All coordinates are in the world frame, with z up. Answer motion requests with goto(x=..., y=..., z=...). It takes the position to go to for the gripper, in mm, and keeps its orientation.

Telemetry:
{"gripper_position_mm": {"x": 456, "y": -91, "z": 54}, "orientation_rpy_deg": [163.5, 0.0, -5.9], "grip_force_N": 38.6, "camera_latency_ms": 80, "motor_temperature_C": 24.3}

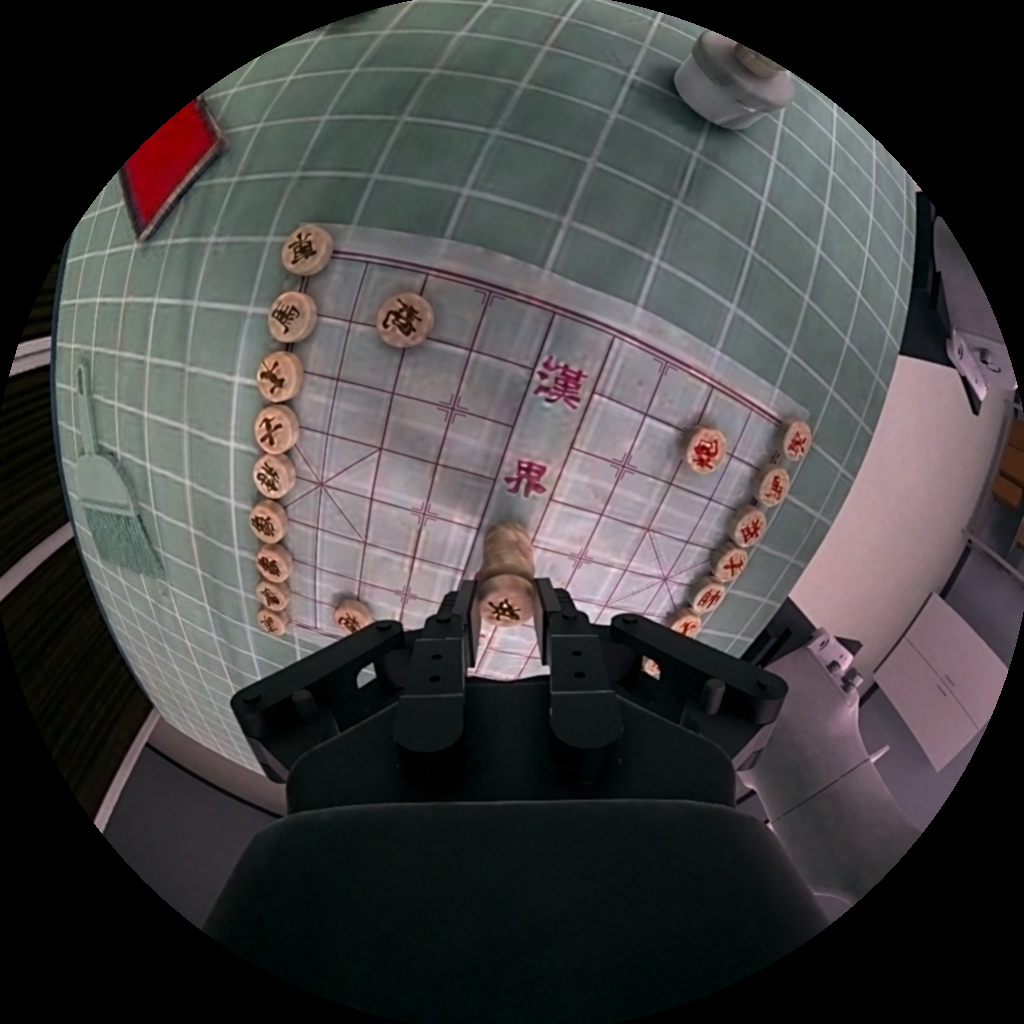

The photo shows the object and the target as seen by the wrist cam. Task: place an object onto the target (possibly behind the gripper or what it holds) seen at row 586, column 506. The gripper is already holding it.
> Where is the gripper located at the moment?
{"x": 456, "y": -91, "z": 54}
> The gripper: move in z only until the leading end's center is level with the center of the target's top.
goto(x=456, y=-91, z=52)
